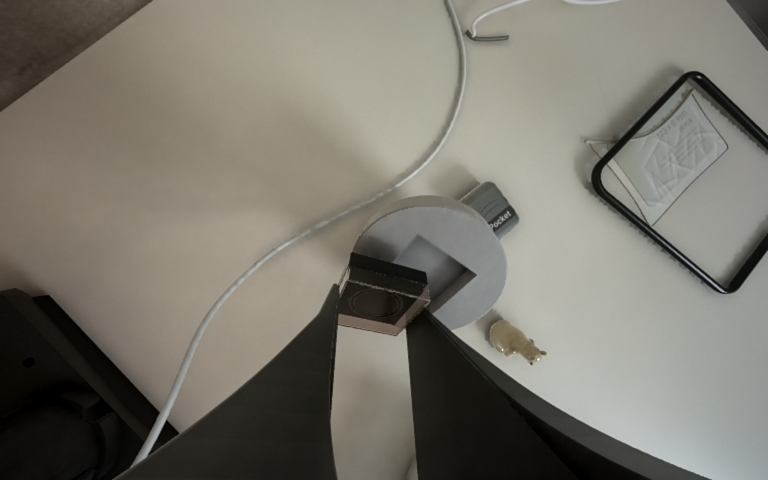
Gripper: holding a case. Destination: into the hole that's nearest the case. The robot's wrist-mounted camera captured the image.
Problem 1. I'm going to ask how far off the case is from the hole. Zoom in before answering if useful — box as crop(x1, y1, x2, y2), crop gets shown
crop(260, 130, 570, 440)
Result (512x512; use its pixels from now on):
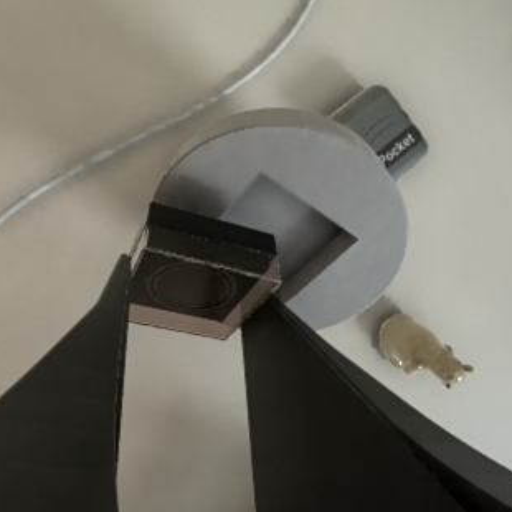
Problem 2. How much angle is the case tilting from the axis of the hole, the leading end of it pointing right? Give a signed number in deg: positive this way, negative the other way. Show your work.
Leading end at (193, 254)
10 mm back along its center line: (191, 279)
If it were straight, that would be at (187, 274)
The difference has a component of 4.1 px right
At about 3.09 px/mm, that's 4.1 / 3.09 = 1.3 mm
Its back end leans asin(1.3 / 10) = 7° that way, so its leading end points left
Final answer: -7
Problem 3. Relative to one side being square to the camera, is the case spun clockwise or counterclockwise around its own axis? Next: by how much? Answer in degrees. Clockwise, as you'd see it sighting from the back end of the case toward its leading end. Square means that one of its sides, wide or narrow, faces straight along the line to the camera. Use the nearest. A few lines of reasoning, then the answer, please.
Across its leading end, its midline runs from (134, 240) to (247, 267)
Square to the camera, that would run from (132, 251) to (253, 257)
So it's rolled about 18° clockwise
Final answer: clockwise, 18°
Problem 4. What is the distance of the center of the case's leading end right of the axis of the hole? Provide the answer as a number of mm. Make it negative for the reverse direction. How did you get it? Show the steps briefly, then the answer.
Leading end at (193, 254), hole at (271, 245)
Gap along the axis ≈ 11.2 mm
Pushed straight in, it lands at (198, 235)
Its miss has a component of 74.1 px left
Scale that way ≈ 2.74 px/mm
Offset = 74.1 / 2.74 = 27.0 mm
Final answer: -27.0
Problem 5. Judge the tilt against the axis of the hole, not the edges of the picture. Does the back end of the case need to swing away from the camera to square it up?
No
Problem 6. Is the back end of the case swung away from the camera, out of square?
Yes
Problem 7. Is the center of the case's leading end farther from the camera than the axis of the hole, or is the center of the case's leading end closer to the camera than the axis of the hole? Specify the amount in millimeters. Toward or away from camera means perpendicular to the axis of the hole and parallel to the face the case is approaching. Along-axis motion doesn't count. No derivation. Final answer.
closer, 0.3 mm
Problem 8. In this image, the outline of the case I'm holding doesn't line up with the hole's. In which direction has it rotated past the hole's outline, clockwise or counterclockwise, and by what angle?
Counterclockwise, 12°.
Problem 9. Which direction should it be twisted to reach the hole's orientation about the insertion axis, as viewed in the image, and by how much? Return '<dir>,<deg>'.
clockwise,12
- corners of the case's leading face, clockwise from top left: (150, 199), (275, 233), (224, 296), (120, 273)
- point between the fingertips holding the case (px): (188, 275)
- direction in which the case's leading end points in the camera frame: [0.02, -0.68, 0.74]
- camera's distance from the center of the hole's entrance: 13.9 cm
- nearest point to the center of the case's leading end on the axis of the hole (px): (272, 266)
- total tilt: 17°
